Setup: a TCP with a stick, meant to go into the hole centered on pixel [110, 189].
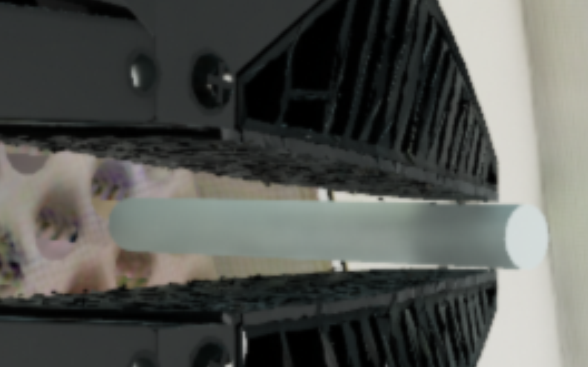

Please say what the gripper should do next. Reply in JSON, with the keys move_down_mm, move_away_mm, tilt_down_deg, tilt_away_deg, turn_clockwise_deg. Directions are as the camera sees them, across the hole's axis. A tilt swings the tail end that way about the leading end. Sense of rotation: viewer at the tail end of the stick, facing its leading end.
{"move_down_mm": -4.7, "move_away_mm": 0.2, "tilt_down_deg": 3, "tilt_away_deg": 18, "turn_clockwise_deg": 0}
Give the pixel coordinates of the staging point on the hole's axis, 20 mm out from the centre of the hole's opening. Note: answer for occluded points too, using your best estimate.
x=243, y=204
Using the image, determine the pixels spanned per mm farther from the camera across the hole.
4.5
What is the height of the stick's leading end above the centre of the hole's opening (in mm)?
3.7 mm
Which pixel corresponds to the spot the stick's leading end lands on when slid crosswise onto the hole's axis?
x=134, y=192
